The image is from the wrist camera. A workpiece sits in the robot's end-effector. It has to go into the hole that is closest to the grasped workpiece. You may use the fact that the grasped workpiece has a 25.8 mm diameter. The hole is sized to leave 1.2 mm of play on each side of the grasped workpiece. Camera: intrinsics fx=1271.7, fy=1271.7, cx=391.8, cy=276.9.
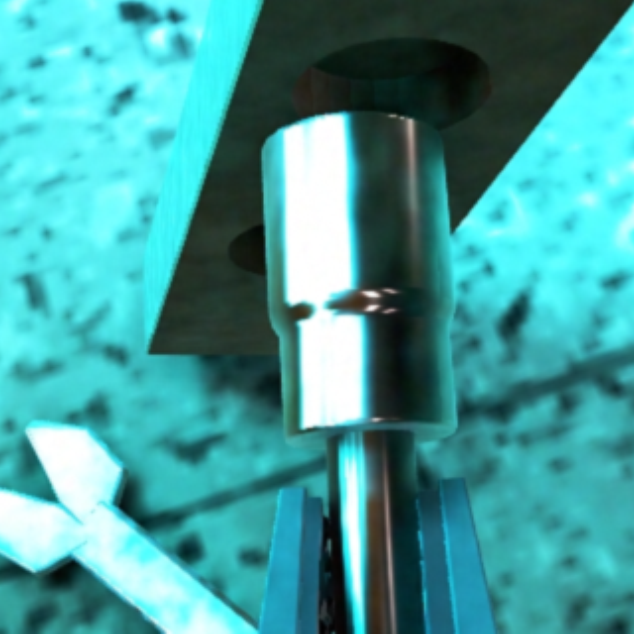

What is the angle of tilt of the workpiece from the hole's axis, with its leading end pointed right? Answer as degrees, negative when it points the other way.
1
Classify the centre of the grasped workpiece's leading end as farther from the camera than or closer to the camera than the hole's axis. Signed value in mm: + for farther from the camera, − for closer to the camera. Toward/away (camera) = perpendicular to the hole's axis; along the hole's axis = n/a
6.6
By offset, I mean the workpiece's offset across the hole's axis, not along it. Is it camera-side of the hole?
No.
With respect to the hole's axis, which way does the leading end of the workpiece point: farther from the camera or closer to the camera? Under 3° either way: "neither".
Closer
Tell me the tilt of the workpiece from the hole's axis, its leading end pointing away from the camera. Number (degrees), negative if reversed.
-6
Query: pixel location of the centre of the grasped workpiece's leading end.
(351, 145)
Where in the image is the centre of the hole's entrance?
(392, 92)
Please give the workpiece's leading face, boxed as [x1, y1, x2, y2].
[261, 109, 441, 177]
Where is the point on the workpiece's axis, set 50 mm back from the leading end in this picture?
(375, 496)
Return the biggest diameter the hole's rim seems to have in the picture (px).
203 px
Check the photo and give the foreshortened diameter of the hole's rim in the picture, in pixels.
102 px
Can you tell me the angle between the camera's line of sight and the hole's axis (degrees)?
60°
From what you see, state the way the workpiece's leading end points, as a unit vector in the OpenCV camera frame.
[-0.07, -0.96, 0.27]
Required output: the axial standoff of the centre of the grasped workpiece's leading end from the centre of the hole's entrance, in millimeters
4.3 mm
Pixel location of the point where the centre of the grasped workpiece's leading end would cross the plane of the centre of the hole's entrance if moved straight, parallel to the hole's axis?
(349, 119)
